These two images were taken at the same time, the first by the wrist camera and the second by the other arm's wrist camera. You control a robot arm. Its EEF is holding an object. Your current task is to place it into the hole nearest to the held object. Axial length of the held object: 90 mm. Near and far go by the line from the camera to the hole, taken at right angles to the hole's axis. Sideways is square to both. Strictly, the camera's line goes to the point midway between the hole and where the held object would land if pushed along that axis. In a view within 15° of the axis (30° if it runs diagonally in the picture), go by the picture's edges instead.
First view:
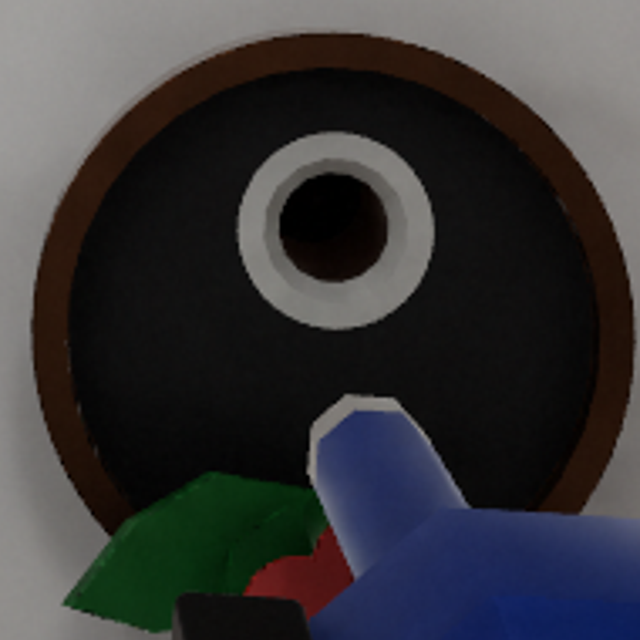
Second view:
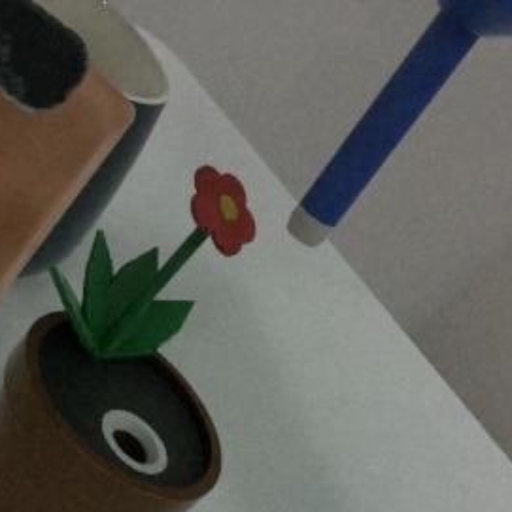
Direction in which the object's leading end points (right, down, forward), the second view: [-0.49, 0.67, 0.55]
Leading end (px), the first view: (361, 443)
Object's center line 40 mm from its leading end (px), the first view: (446, 607)
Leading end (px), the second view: (300, 236)
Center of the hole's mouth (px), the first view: (335, 230)
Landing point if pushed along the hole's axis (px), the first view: (301, 314)
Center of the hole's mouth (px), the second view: (135, 441)
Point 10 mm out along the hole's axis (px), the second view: (157, 418)
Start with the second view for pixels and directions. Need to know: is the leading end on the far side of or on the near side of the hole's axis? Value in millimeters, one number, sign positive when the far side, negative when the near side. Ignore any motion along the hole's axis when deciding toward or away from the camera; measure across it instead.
8.1
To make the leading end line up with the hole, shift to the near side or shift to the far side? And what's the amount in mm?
Near side, 8.1 mm
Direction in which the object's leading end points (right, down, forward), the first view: [-0.03, -0.06, 1.00]
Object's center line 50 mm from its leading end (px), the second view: (436, 54)
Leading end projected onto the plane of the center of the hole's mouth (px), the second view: (130, 414)
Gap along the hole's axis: 70.3 mm
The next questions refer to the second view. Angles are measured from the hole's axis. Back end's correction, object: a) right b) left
a
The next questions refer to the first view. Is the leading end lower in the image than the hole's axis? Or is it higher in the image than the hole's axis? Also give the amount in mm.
Lower, 9.4 mm
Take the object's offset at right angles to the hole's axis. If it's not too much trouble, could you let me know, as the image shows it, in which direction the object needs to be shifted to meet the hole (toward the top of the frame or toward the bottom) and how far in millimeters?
Toward the top of the frame, 9.4 mm
